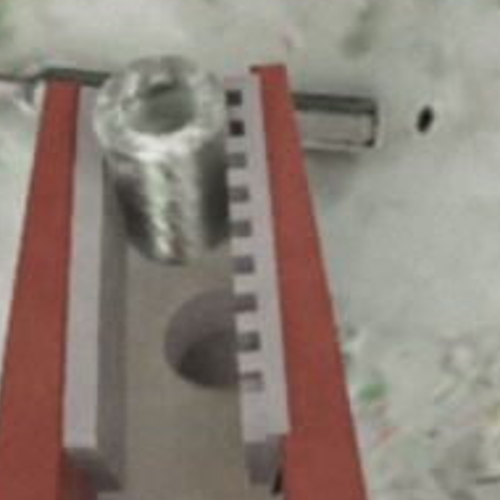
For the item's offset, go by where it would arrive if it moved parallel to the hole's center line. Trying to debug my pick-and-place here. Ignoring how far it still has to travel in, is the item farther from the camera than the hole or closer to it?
Closer
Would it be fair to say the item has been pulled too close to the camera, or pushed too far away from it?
pulled
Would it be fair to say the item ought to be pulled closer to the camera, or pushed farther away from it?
pushed
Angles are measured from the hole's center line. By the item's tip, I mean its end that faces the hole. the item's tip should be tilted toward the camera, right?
yes
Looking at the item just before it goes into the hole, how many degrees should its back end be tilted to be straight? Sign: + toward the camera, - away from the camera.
-5°
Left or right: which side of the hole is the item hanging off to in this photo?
left
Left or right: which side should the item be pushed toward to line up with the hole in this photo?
right
